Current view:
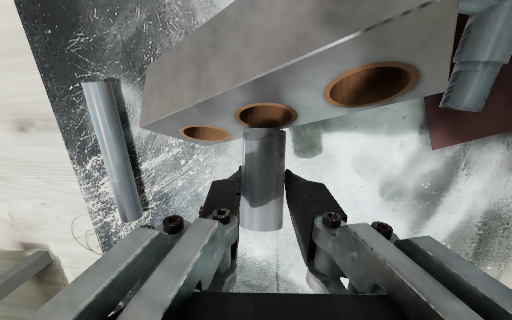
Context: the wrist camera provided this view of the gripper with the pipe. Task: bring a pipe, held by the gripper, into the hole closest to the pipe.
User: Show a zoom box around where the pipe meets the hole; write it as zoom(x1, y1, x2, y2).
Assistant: zoom(160, 20, 360, 220)
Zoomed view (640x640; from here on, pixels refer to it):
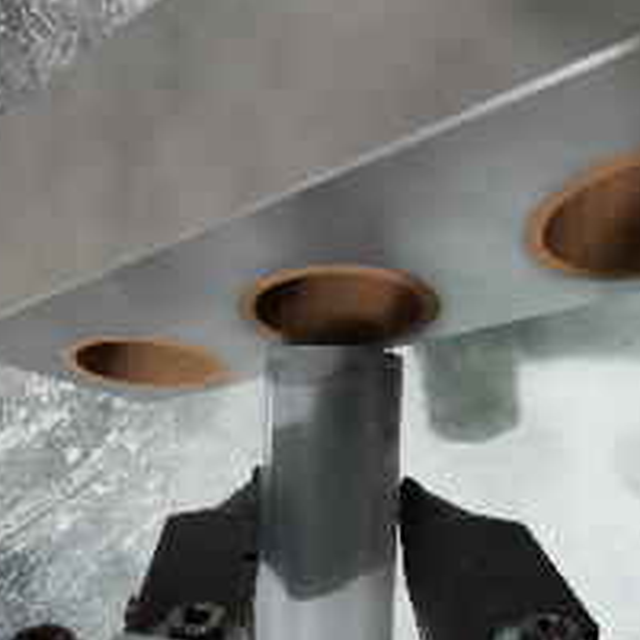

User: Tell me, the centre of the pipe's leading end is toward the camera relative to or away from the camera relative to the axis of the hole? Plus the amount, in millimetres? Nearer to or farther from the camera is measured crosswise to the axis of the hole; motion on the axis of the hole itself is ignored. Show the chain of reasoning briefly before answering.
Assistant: Leading end at x=334, y=357, hole at x=337, y=311
Gap along the axis ≈ 2.9 mm
Pushed straight in, it lands at x=335, y=341
Its miss has a component of 30.2 px away from the camera
Scale that way ≈ 2.22 px/mm
Offset = 30.2 / 2.22 = 13.6 mm
=> Away, 13.6 mm

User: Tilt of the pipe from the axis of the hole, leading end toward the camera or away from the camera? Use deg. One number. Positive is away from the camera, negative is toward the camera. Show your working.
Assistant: If it were straight, the pipe would be seen about 70° from end-on
It's seen about 81° from end-on
Its back end leans 81 - 70 = 11° away from the camera, so its leading end points toward the camera
=> -11

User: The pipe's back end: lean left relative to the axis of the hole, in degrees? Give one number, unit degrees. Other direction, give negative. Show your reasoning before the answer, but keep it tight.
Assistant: Leading end at x=334, y=357
30 mm back along its center line: x=328, y=524
If it were straight, that would be at x=332, y=524
The difference has a component of 4.2 px left
At about 5.75 px/mm, that's 4.2 / 5.75 = 0.7 mm
Its back end leans asin(0.7 / 30) = 1° that way, so its leading end points right
=> +1
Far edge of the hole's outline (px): x=337, y=342
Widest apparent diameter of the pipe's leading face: 138 px
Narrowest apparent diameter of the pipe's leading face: 21 px
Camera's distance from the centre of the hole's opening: 11.5 cm
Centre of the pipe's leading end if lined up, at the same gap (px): x=337, y=328
